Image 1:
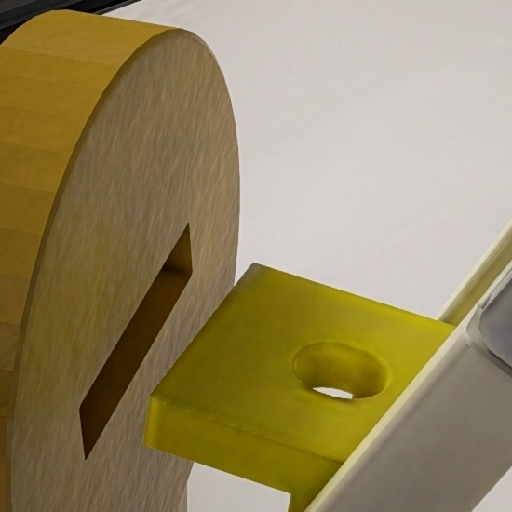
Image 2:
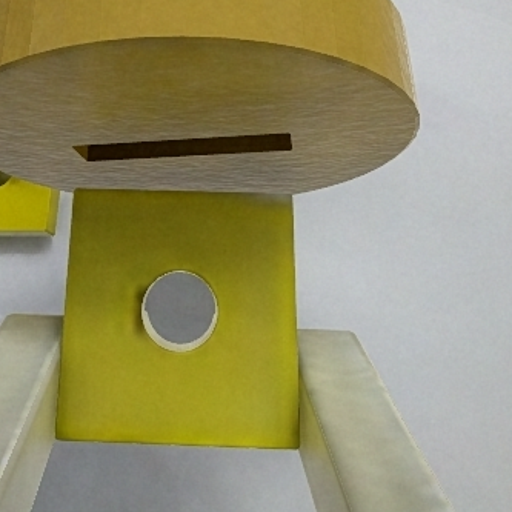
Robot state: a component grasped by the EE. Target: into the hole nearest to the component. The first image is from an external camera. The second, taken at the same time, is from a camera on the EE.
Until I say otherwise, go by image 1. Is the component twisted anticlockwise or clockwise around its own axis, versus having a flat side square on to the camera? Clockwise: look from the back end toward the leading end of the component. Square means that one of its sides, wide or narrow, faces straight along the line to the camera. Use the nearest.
anticlockwise
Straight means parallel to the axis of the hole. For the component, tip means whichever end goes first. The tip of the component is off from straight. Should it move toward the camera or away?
away
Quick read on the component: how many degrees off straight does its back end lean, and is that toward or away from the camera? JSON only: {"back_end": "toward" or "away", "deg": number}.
{"back_end": "away", "deg": 3.0}
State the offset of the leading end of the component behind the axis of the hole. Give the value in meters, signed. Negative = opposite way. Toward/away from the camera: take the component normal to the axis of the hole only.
0.0002
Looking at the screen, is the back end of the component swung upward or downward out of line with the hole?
downward
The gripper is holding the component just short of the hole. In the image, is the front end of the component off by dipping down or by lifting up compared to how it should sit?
up
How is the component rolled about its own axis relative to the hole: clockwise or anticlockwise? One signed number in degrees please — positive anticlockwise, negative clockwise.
-10.6
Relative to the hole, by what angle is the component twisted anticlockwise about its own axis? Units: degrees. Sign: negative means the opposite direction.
-10.6
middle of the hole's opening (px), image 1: (139, 336)
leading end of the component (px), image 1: (199, 348)
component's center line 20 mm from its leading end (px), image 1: (307, 383)
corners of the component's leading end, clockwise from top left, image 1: (253, 260), (245, 306), (140, 445), (148, 395)
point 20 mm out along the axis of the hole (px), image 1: (247, 357)
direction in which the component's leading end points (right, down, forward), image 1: [-0.94, -0.30, 0.16]
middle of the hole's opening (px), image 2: (181, 148)
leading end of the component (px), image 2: (182, 193)
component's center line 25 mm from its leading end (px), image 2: (179, 307)
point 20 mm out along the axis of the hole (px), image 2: (181, 231)
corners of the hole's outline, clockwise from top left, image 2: (70, 145), (290, 132), (292, 150), (87, 161)
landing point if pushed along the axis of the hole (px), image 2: (182, 148)
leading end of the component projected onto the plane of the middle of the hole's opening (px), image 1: (139, 336)
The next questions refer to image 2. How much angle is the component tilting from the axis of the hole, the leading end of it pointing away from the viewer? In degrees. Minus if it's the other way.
-7.3
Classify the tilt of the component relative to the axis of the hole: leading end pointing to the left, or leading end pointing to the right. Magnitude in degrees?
1.0 degrees right
